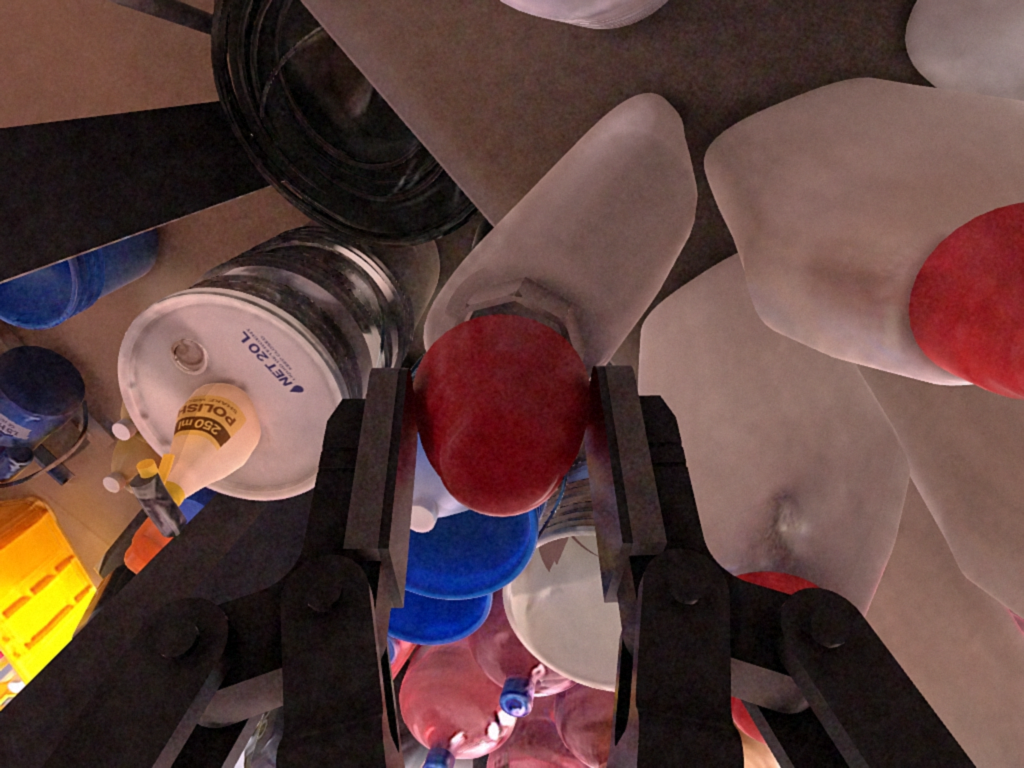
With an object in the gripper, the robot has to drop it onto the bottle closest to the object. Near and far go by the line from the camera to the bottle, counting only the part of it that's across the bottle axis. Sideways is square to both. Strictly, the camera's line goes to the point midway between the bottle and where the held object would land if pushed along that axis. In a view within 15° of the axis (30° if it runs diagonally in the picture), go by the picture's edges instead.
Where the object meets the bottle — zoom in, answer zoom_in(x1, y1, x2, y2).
zoom_in(340, 250, 610, 520)
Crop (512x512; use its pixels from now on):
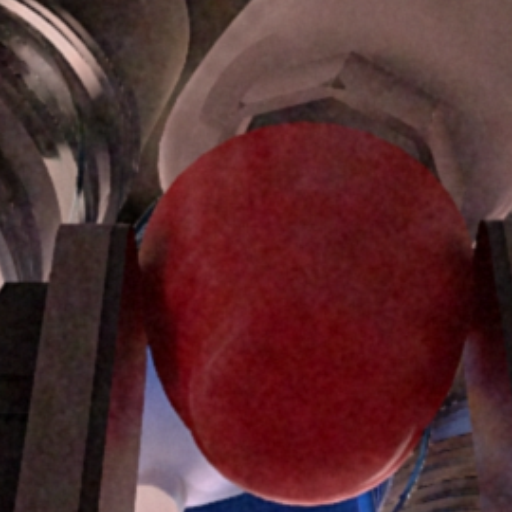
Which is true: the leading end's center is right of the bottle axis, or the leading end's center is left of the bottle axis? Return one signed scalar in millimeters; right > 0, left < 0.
2
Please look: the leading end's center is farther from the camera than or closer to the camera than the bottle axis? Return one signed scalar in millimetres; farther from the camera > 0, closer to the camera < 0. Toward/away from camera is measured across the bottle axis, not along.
4
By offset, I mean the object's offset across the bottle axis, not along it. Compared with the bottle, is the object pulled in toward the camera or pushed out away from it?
Pushed out
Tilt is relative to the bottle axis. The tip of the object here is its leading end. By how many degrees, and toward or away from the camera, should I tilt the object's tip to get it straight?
9 degrees, toward the camera.
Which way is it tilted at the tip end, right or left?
left
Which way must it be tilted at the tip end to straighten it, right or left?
right
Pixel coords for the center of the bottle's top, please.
(320, 208)
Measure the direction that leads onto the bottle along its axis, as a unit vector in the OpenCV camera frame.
[0.19, -0.43, 0.88]
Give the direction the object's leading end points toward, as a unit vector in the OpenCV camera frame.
[-0.01, -0.36, 0.93]
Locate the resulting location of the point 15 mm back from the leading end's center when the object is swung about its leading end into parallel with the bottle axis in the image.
(273, 354)
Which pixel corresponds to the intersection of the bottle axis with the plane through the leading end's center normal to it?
(305, 240)
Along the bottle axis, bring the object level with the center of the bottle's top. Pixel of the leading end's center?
(322, 249)
